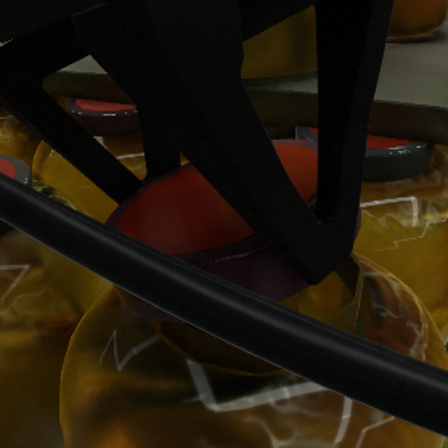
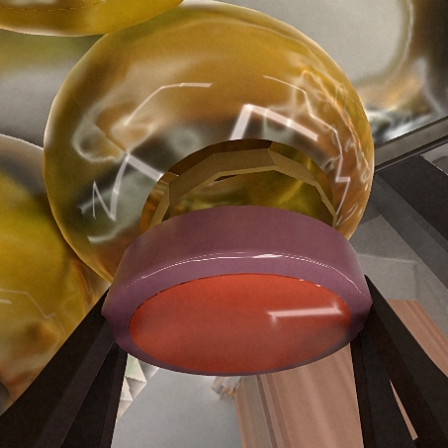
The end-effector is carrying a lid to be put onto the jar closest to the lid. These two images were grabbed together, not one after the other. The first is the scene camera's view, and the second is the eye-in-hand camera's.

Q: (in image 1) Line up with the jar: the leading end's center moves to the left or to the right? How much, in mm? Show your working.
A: Leading end at (234, 239), jar at (257, 270)
Gap along the axis ≈ 11.0 mm
Pushed straight on, it lands at (235, 271)
Its miss has a component of 22.6 px to the left
Scale that way ≈ 3.44 px/mm
Offset = 22.6 / 3.44 = 6.6 mm
Answer: 6.6 mm right
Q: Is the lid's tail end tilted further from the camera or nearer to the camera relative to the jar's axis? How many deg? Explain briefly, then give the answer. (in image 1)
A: Leading end at (234, 239)
10 mm back along its center line: (224, 208)
If it were straight, that would be at (234, 207)
The difference has a component of 0.5 px further from the camera
At about 1.71 px/mm, that's 0.5 / 1.71 = 0.3 mm
Its tail end leans asin(0.3 / 10) = 2° that way, so its leading end points nearer to the camera
Answer: 2 degrees further
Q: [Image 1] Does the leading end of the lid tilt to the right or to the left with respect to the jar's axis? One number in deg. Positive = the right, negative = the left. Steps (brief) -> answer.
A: Leading end at (234, 239)
10 mm back along its center line: (224, 208)
If it were straight, that would be at (234, 207)
The difference has a component of 10.0 px to the left
At about 3.66 px/mm, that's 10.0 / 3.66 = 2.7 mm
Its tail end leans asin(2.7 / 10) = 16° that way, so its leading end points to the right
Answer: 16
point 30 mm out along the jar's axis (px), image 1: (258, 176)
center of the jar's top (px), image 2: (251, 249)
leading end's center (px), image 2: (246, 286)
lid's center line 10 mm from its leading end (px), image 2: (245, 317)
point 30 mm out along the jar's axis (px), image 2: (274, 323)
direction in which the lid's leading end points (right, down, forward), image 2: [-0.10, -0.70, 0.70]
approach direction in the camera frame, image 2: [-0.32, -0.55, 0.77]
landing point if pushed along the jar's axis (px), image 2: (239, 262)
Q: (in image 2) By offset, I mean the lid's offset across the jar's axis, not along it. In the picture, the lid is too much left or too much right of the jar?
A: Too much left
